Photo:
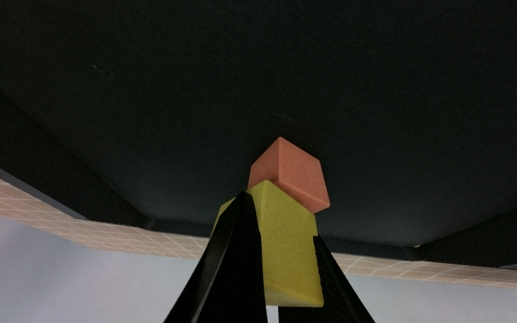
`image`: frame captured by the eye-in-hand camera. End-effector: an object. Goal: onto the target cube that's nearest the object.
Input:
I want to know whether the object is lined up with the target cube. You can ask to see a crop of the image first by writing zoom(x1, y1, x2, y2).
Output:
zoom(130, 83, 370, 323)
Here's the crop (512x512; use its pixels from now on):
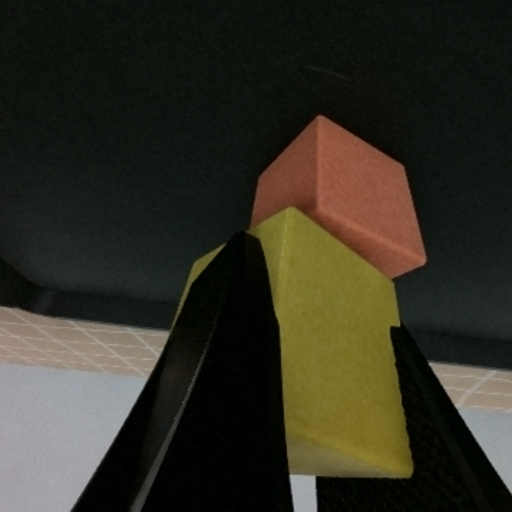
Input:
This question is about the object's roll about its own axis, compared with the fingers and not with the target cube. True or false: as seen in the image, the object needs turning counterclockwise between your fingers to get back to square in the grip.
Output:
True
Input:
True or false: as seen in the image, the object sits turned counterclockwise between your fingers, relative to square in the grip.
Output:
False
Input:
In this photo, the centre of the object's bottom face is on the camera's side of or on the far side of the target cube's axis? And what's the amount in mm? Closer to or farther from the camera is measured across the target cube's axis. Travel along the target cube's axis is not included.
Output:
6.6 mm to the camera's side
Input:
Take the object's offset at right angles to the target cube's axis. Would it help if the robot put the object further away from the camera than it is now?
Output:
Yes
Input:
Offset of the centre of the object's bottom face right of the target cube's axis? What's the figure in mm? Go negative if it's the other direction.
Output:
-9.7
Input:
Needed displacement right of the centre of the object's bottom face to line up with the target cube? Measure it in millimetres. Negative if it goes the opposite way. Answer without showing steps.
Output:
+9.7
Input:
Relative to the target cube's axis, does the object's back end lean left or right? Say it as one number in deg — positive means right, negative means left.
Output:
-1.0
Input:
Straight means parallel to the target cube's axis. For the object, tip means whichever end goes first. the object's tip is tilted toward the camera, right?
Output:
no
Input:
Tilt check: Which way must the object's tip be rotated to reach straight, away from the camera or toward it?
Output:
The tip must be rotated 3.1° toward the camera.
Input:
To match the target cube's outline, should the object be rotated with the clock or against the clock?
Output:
against
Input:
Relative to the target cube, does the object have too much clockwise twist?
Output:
Yes.
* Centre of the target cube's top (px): (329, 266)
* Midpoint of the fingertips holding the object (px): (290, 299)
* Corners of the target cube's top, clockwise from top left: (241, 267), (318, 208), (429, 265), (336, 305)
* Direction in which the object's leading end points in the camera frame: [0.13, -0.66, 0.74]
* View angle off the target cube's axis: 61.3°
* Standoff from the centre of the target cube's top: 5.1 mm
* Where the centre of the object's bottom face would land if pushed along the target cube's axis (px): (292, 250)
